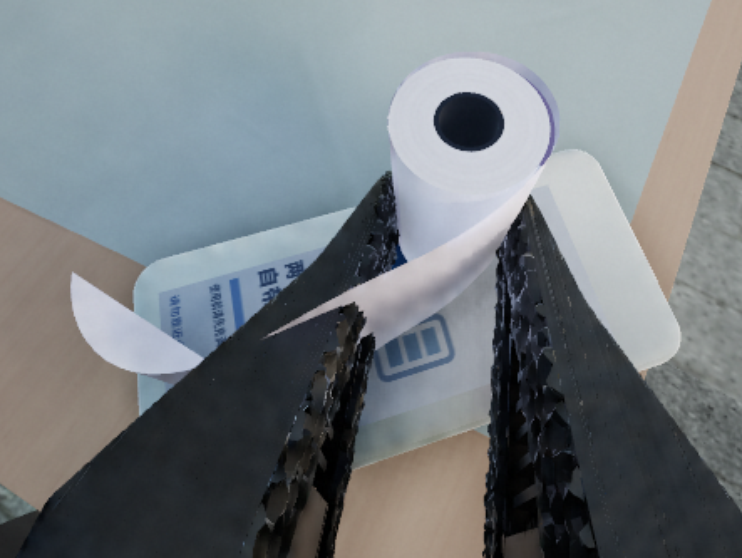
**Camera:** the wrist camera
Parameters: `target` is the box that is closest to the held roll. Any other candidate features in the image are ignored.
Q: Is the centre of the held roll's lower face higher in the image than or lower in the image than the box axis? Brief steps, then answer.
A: Bottom at (377, 295), box at (405, 307)
Gap along the axis ≈ 12.5 mm
Pushed straight on, it lands at (379, 301)
Its miss has a component of 6.2 px up in the image
Scale that way ≈ 3.77 px/mm
Offset = 6.2 / 3.77 = 1.6 mm
Answer: Higher
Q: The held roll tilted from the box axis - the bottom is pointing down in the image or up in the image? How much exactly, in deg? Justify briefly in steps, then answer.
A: Bottom at (377, 295)
50 mm back along its center line: (355, 229)
If it were straight, that would be at (361, 251)
The difference has a component of 22.1 px up in the image
At about 6.32 px/mm, that's 22.1 / 6.32 = 3.5 mm
Its upper end leans asin(3.5 / 50) = 4° that way, so its bottom points down in the image
Answer: Down, 4°
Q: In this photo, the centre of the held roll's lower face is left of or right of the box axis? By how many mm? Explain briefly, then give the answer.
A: Bottom at (377, 295), box at (405, 307)
Gap along the axis ≈ 12.5 mm
Pushed straight on, it lands at (379, 301)
Its miss has a component of 25.9 px left
Scale that way ≈ 3.62 px/mm
Offset = 25.9 / 3.62 = 7.2 mm
Answer: Left, 7.2 mm
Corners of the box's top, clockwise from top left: (130, 267), (590, 143), (693, 350), (144, 539)
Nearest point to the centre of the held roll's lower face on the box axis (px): (405, 302)
